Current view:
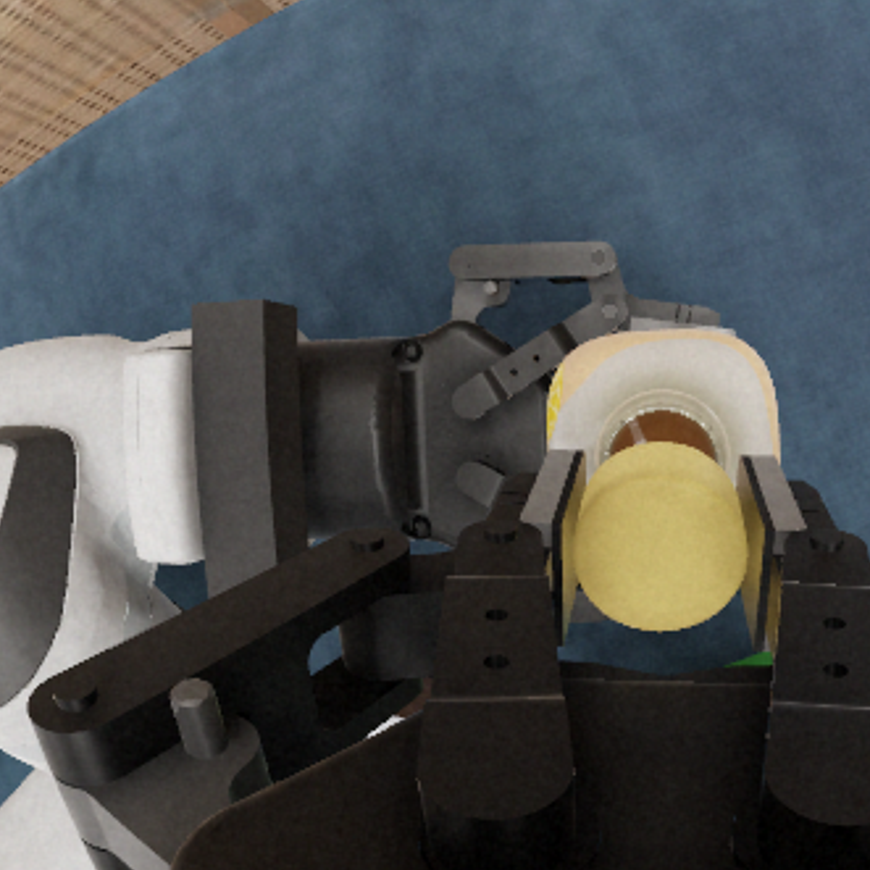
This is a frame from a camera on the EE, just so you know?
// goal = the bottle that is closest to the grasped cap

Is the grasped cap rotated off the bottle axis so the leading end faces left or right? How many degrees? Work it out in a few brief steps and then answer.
Leading end at (660, 516)
10 mm back along its center line: (660, 538)
If it were straight, that would be at (659, 526)
The difference has a component of 0.3 px right
At about 5.57 px/mm, that's 0.3 / 5.57 = 0.1 mm
Its back end leans asin(0.1 / 10) = 1° that way, so its leading end points left
=> 1° left

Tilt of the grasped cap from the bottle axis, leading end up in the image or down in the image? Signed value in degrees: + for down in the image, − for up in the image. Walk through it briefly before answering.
Leading end at (660, 516)
10 mm back along its center line: (660, 538)
If it were straight, that would be at (659, 526)
The difference has a component of 12.3 px down in the image
At about 5.41 px/mm, that's 12.3 / 5.41 = 2.3 mm
Its back end leans asin(2.3 / 10) = 13° that way, so its leading end points up in the image
=> -13

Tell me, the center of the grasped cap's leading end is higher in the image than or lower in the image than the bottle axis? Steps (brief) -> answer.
Leading end at (660, 516), bottle at (662, 467)
Gap along the axis ≈ 7.4 mm
Pushed straight on, it lands at (660, 510)
Its miss has a component of 43.4 px down in the image
Scale that way ≈ 4.92 px/mm
Offset = 43.4 / 4.92 = 8.8 mm
=> Lower

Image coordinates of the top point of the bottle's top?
(662, 402)

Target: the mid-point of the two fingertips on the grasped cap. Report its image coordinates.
(660, 512)

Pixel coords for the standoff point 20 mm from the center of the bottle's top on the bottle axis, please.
(661, 480)
